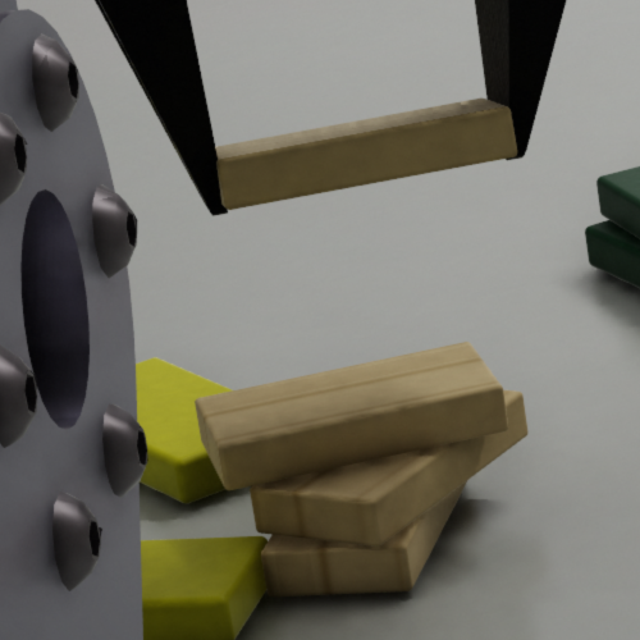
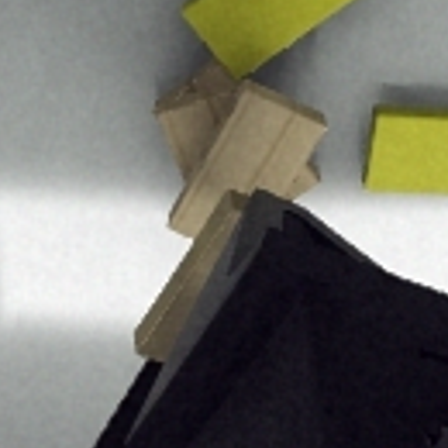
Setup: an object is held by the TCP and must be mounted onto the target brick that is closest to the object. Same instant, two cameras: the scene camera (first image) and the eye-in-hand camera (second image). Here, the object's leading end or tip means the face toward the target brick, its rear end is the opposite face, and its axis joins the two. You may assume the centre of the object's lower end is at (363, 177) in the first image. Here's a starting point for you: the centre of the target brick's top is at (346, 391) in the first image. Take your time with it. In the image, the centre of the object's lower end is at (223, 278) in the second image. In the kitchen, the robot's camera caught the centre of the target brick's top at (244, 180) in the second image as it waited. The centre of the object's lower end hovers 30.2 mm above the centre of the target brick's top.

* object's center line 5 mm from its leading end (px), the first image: (356, 141)
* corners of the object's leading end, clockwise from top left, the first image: (210, 198), (493, 145), (519, 156), (226, 211)
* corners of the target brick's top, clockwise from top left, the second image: (244, 87), (329, 126), (244, 263), (164, 229)
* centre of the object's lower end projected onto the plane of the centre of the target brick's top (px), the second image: (226, 200)
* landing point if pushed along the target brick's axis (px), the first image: (394, 384)
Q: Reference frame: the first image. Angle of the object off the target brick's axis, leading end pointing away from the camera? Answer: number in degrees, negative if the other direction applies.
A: -12
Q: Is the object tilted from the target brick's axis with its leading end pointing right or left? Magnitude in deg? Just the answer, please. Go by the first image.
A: 1 degree right
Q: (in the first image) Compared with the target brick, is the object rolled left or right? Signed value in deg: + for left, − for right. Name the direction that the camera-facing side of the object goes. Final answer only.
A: 2
